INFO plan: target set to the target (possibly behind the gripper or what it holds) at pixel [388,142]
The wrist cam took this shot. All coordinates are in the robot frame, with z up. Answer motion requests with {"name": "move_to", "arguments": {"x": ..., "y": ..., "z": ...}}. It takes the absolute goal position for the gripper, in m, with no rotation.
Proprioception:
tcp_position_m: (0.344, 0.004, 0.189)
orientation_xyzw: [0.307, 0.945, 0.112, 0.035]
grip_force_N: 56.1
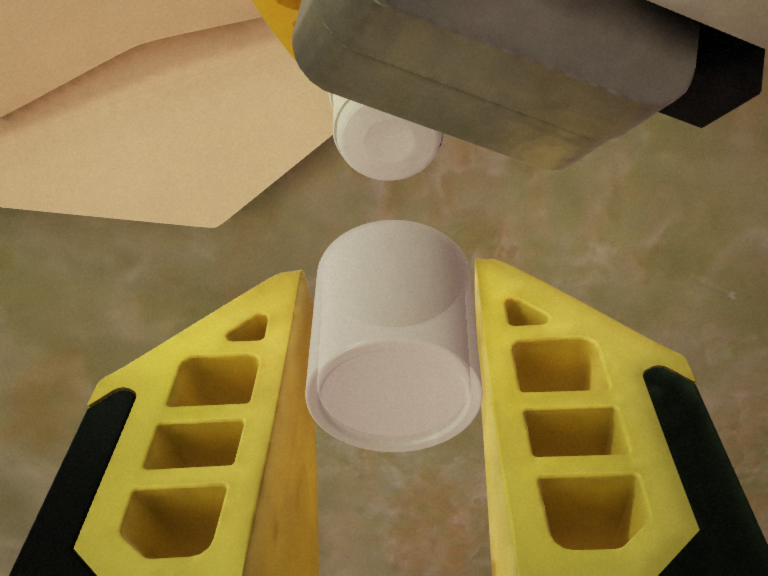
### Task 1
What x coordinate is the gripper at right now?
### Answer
0.344
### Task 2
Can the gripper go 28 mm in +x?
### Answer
{"name": "move_to", "arguments": {"x": 0.372, "y": 0.004, "z": 0.189}}
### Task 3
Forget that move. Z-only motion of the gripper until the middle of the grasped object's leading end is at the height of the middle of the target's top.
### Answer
{"name": "move_to", "arguments": {"x": 0.344, "y": 0.004, "z": 0.151}}
